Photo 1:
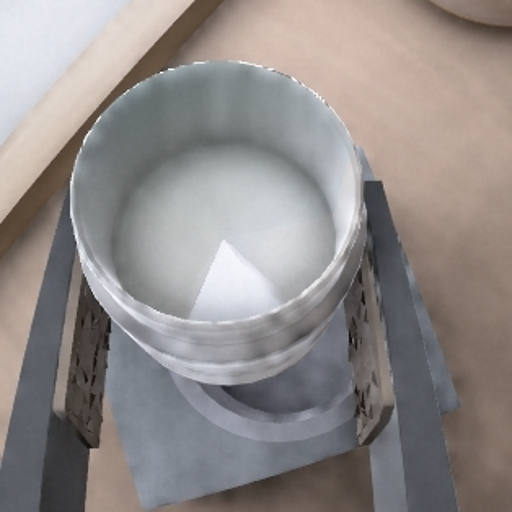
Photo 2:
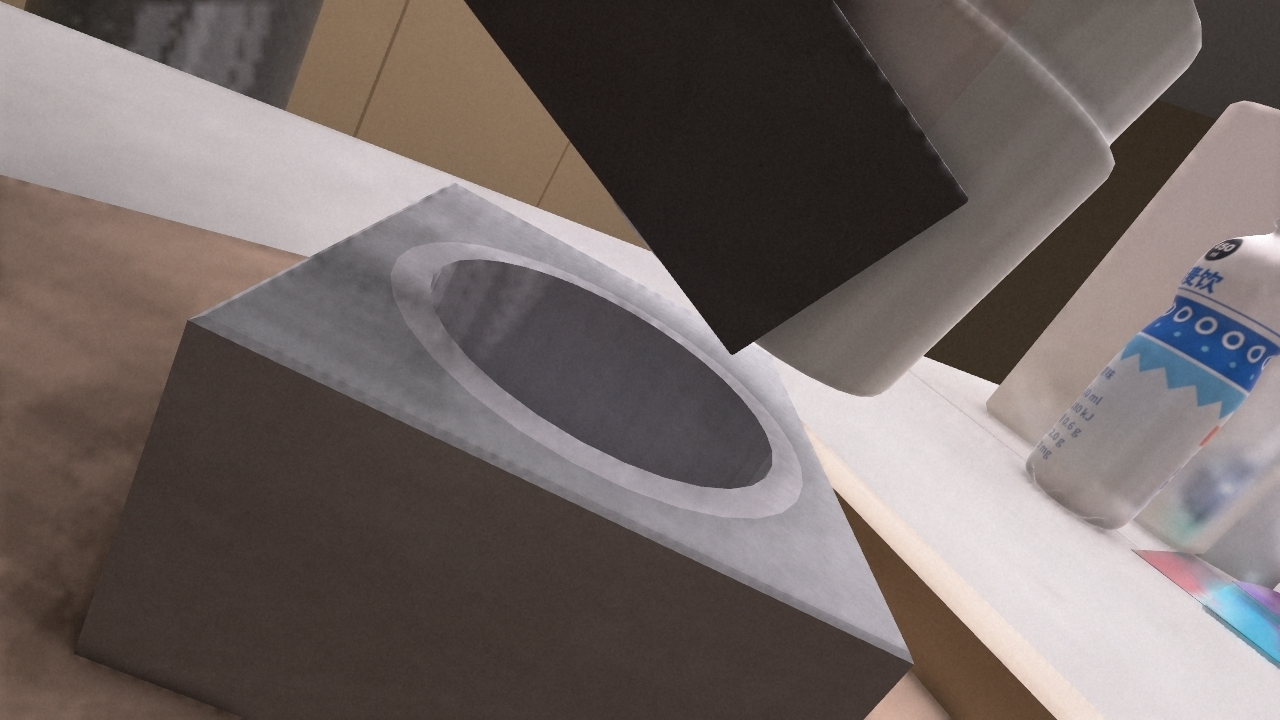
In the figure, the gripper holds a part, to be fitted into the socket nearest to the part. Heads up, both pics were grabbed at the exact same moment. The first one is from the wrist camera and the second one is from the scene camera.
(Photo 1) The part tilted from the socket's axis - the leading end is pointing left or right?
left
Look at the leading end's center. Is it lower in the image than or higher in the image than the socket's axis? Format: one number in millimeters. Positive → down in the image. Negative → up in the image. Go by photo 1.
-8.9
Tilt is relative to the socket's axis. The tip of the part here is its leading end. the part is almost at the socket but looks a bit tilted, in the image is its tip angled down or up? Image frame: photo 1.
its tip is angled down.
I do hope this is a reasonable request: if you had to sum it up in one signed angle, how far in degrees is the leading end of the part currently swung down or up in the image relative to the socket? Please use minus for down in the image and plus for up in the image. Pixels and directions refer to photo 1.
-8°
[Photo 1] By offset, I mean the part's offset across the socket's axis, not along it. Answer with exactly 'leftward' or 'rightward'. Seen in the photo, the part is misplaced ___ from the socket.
leftward
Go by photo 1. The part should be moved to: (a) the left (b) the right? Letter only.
b
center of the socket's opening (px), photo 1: (278, 319)
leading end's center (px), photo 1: (228, 275)
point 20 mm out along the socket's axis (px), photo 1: (274, 313)
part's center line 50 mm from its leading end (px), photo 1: (214, 181)
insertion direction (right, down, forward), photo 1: [0.14, 0.27, 0.95]
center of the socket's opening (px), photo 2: (611, 360)
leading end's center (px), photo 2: (746, 274)
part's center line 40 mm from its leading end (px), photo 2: (957, 22)
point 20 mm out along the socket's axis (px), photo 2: (684, 236)
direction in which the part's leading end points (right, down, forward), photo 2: [-0.57, 0.71, 0.41]
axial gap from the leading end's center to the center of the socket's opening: 18.6 mm
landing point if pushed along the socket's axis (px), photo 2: (680, 377)
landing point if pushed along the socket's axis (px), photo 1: (237, 286)
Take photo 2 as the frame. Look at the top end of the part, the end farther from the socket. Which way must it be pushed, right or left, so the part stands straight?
Left
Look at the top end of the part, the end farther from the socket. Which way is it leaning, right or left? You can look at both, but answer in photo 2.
Right
